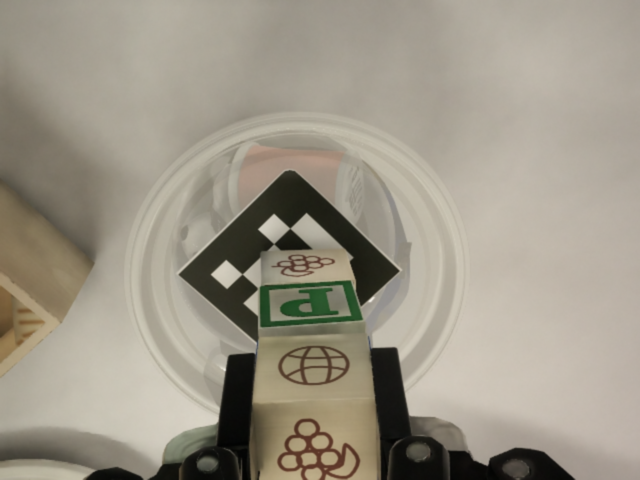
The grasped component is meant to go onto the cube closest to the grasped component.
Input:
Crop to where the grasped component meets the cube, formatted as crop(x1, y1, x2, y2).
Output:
crop(220, 260, 410, 450)
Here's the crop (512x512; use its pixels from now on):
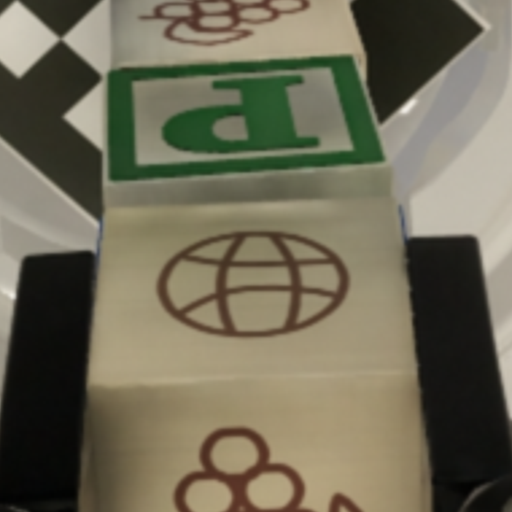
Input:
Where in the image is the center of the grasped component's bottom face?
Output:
(256, 325)
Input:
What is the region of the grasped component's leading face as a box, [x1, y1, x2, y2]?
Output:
[100, 193, 402, 450]
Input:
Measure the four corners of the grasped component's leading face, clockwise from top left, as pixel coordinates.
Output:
(100, 205), (400, 193), (402, 439), (119, 450)
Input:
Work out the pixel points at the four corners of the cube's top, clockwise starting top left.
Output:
(100, 181), (394, 160), (399, 414), (119, 436)
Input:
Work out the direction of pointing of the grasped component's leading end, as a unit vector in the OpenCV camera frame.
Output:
[-0.02, -0.40, 0.92]
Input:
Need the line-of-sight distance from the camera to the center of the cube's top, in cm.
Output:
21.3 cm
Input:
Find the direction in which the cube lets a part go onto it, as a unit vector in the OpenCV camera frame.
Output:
[-0.08, -0.33, 0.94]
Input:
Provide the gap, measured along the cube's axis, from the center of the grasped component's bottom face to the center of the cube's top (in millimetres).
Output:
5.0
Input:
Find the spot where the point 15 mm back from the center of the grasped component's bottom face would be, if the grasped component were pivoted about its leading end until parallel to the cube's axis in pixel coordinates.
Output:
(268, 406)
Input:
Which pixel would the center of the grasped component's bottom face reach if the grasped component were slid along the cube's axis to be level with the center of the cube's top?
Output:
(252, 301)
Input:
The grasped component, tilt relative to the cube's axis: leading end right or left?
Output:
right
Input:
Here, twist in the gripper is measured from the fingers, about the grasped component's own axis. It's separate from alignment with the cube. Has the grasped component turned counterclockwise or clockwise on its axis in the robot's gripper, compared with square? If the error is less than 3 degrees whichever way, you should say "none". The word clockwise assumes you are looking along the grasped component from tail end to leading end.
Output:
none
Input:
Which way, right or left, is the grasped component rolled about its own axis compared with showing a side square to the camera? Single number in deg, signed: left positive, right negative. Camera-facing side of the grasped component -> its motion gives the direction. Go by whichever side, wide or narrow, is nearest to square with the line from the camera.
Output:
1
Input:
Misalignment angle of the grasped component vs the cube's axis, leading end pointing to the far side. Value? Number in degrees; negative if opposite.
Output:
-4
